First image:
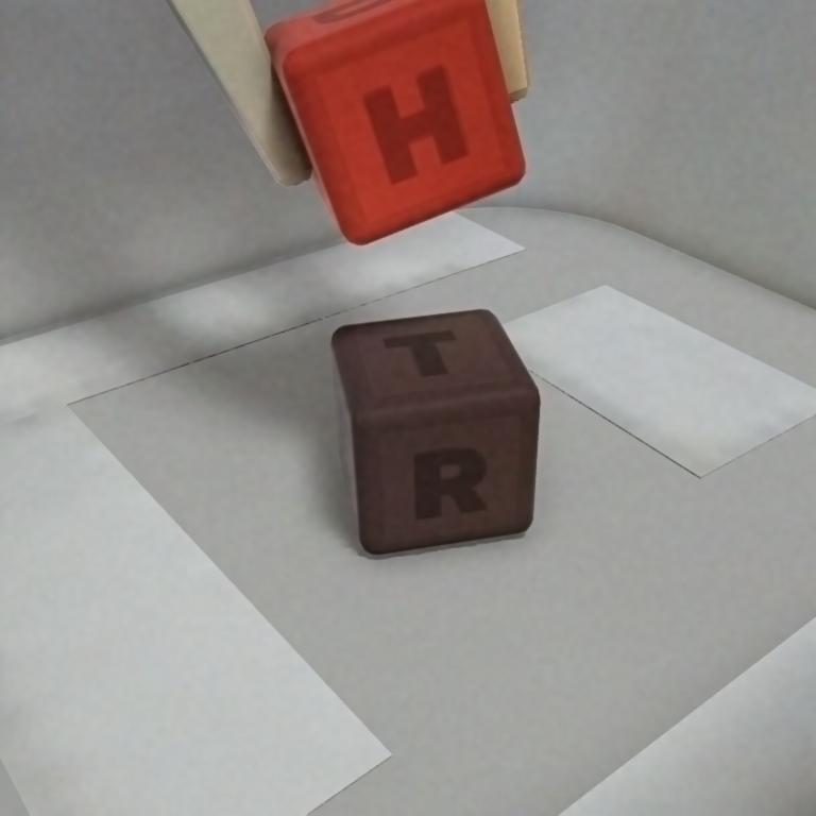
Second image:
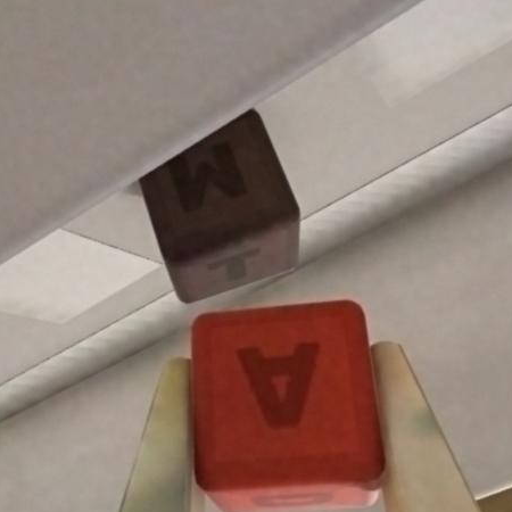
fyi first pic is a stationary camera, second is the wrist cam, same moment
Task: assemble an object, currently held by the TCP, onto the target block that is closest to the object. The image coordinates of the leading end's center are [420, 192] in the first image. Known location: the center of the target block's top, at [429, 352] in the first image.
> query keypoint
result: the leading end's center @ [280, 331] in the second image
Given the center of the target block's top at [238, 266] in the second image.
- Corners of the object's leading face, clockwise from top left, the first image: [324, 198], [475, 139], [531, 184], [354, 254]
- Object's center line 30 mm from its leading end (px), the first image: [368, 31]
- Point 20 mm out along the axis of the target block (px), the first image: [428, 254]
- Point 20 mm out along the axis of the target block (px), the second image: [265, 339]
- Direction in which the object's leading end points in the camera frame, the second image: [-0.04, -0.87, 0.49]
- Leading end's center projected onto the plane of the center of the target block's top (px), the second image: [243, 234]
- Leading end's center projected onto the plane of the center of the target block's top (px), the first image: [422, 309]

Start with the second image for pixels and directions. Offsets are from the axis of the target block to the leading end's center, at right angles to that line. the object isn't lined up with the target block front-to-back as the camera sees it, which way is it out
forward, toward the camera

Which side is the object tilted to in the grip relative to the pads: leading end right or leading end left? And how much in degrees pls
0.0°

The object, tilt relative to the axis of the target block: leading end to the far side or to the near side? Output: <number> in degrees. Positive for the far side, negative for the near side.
4.9

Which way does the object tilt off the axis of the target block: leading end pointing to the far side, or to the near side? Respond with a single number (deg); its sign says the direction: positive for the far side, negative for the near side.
4.9

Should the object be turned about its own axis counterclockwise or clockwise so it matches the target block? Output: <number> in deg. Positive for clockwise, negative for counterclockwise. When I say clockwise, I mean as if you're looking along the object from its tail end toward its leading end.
3.0

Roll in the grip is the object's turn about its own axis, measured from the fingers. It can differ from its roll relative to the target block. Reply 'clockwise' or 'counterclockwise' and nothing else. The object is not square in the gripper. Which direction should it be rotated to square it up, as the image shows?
clockwise

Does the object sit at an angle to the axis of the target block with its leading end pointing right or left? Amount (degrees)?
Right, 15.0°

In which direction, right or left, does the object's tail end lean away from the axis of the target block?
Left
